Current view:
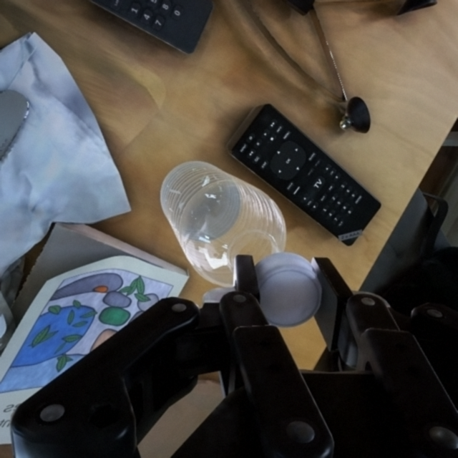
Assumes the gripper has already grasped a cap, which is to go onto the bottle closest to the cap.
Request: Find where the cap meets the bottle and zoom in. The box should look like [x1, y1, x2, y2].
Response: [170, 190, 350, 370]
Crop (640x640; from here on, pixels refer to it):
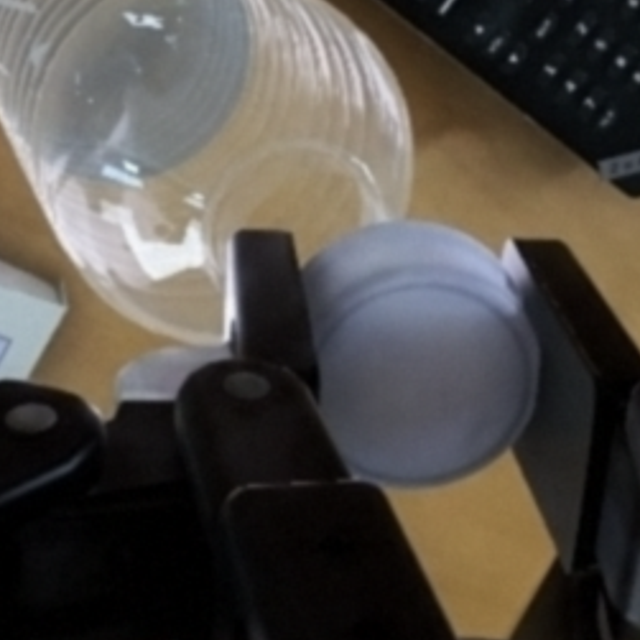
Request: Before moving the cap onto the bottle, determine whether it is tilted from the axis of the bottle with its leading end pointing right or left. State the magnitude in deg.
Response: right, 13°
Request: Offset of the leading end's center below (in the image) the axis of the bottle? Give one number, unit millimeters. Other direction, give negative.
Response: -2.6
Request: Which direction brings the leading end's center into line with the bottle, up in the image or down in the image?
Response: down
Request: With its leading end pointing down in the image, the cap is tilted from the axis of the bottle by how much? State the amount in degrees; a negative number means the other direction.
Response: -4
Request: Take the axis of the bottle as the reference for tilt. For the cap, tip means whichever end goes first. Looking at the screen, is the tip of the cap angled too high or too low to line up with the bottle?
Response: Too high
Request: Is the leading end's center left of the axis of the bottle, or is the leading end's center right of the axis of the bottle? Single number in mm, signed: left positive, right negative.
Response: 2.2
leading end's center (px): (399, 334)
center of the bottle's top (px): (296, 233)
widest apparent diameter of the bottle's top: 193 px
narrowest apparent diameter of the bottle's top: 172 px
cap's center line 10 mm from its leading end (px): (413, 376)
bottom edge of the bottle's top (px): (295, 323)
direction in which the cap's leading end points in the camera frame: [-0.03, -0.32, 0.95]
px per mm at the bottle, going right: 6.7
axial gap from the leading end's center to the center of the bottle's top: 44.2 mm
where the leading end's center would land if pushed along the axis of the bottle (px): (282, 217)
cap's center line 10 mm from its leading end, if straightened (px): (434, 369)
